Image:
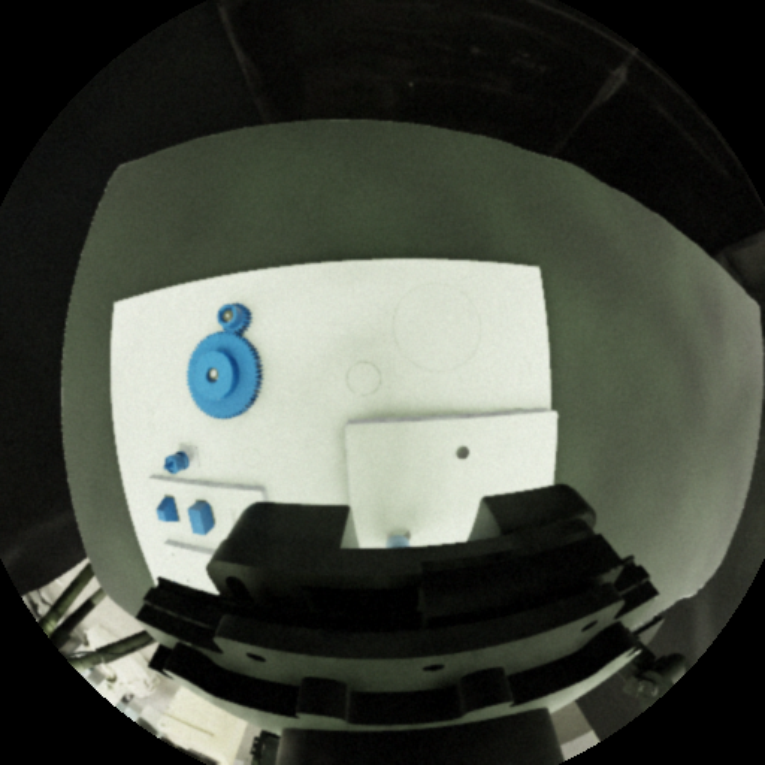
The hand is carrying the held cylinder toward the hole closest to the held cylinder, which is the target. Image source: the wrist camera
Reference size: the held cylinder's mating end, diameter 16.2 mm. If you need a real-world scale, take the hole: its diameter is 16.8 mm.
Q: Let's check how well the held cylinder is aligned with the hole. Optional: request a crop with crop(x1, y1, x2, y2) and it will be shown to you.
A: crop(330, 470, 480, 620)
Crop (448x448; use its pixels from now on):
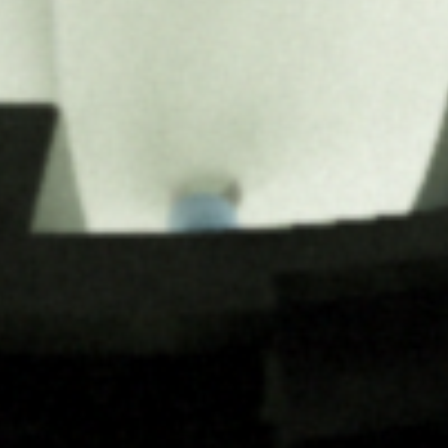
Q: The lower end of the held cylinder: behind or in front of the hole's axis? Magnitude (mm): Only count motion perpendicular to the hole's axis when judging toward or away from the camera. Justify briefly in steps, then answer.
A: Leading end at (202, 225), hole at (206, 198)
Gap along the axis ≈ 14.4 mm
Pushed straight in, it lands at (198, 192)
Its miss has a component of 6.5 px toward the viewer
Scale that way ≈ 3.54 px/mm
Offset = 6.5 / 3.54 = 1.8 mm
Answer: in front, 1.8 mm
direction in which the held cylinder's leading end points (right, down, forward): [0.02, 0.26, 0.96]
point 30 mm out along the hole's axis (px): (216, 271)
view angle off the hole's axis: 31°
